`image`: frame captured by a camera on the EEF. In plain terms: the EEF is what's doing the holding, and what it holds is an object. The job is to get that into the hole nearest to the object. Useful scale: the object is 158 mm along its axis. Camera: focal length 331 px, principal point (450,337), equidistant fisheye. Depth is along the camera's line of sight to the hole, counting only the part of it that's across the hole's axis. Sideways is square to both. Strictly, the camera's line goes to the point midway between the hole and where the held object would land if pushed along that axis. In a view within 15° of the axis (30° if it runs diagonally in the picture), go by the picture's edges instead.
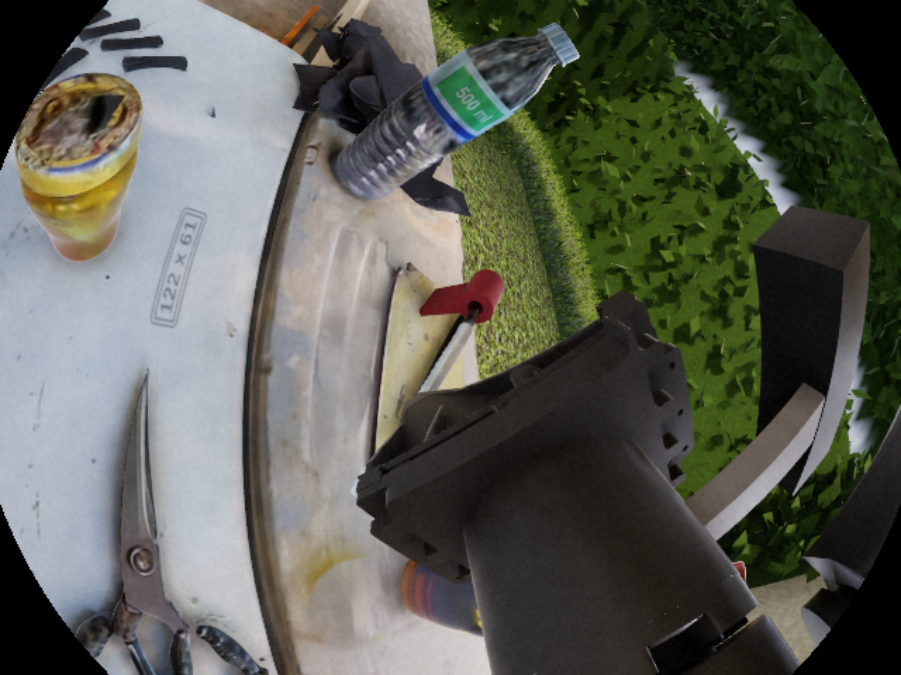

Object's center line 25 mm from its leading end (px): (464,329)
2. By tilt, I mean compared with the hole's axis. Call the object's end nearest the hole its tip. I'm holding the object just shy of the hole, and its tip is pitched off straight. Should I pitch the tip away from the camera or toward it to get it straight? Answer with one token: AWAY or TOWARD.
AWAY
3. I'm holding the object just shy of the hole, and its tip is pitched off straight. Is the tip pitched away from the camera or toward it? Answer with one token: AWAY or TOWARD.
TOWARD
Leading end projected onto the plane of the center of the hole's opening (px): (477,309)
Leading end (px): (476,310)
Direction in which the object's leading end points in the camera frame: [0.39, -0.60, 0.70]
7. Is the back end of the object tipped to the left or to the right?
left
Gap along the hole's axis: 2.0 mm
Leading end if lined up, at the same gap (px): (474,309)
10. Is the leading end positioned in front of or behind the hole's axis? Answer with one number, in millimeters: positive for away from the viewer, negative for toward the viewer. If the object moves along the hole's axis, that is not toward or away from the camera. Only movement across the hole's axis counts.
0.3
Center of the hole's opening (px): (475,307)
